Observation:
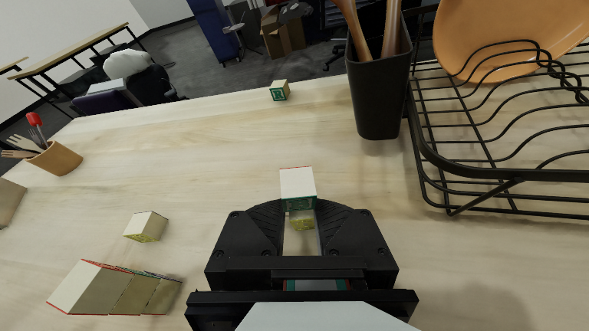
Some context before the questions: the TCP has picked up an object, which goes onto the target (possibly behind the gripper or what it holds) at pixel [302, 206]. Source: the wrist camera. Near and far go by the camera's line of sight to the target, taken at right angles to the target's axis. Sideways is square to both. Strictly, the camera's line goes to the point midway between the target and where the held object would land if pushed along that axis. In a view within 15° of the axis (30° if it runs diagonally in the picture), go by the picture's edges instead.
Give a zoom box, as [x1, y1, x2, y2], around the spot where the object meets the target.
[250, 160, 350, 260]
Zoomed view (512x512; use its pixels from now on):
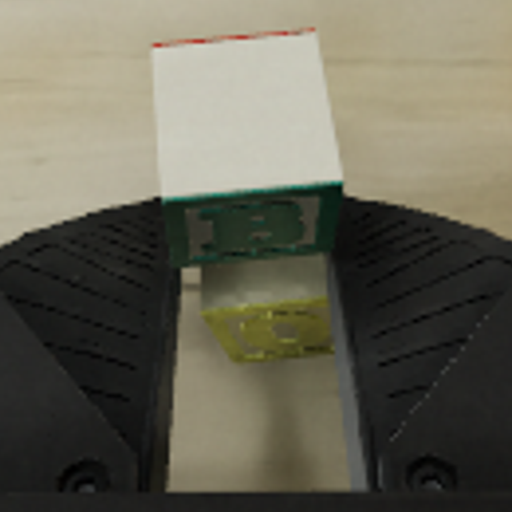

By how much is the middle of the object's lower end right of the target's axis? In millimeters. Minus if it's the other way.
-0.1
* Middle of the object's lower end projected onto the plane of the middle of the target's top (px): (266, 234)
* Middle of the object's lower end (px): (243, 186)
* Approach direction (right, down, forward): [0.24, 0.61, 0.76]

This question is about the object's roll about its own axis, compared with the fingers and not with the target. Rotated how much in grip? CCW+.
+5°

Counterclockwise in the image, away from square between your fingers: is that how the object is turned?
Yes
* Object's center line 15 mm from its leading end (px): (243, 149)

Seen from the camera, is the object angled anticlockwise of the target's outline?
Yes

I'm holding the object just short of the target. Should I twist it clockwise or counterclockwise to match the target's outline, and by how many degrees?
Clockwise, 4 degrees.
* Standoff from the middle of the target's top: 20.3 mm

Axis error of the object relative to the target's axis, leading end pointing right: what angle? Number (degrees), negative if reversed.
-10

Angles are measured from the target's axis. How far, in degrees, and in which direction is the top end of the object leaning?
10° to the right
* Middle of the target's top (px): (267, 235)

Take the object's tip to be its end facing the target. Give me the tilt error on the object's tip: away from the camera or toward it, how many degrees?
Away from the camera, 9°

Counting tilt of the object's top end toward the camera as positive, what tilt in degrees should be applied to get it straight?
-9°
